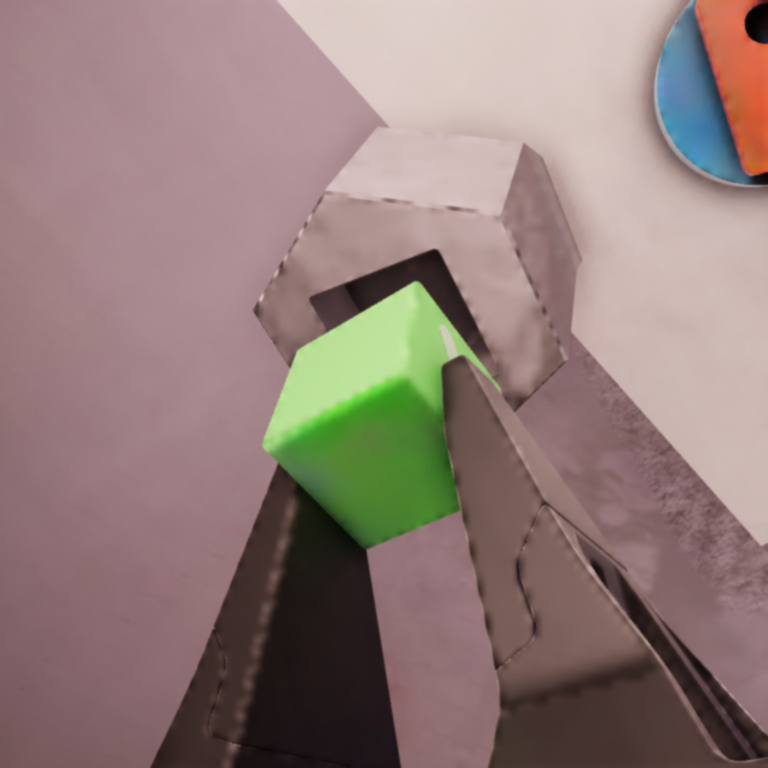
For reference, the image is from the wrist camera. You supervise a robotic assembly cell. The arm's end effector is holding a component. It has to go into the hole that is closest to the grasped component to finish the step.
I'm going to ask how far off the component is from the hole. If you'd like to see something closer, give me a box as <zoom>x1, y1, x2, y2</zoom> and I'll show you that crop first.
<zoom>210, 170, 640, 600</zoom>
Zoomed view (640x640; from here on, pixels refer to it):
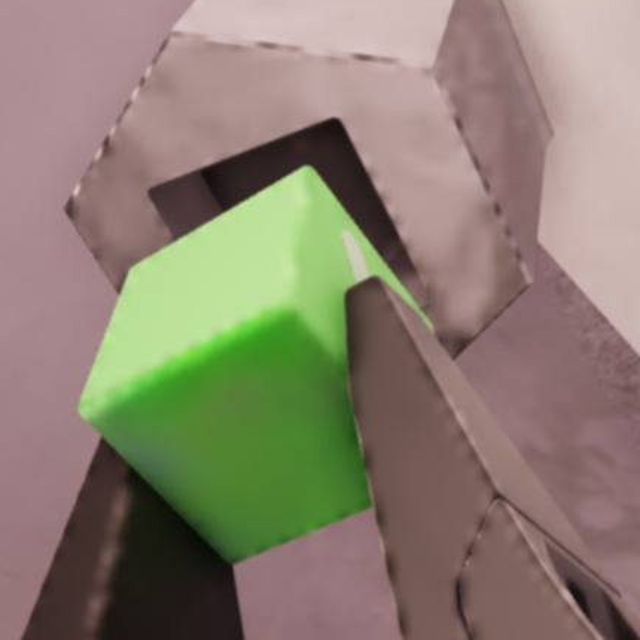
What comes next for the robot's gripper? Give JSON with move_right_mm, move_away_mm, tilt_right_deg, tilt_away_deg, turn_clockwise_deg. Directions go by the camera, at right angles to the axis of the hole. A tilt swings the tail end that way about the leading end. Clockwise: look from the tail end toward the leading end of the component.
{"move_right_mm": -1.7, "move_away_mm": 4.0, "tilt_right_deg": -7, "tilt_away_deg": 2, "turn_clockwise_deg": 8}
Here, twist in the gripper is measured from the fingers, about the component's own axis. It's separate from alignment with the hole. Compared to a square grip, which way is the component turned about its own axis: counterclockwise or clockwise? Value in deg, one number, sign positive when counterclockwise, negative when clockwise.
1
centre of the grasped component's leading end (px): [281, 297]
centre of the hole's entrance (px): [288, 246]
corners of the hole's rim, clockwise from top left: [144, 190], [338, 114], [433, 303], [245, 357]
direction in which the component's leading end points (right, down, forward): [0.12, -0.58, 0.80]
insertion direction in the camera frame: [0.24, -0.57, 0.79]
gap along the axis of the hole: 16.6 mm
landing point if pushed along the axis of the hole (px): [310, 228]
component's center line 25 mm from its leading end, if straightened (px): [227, 428]
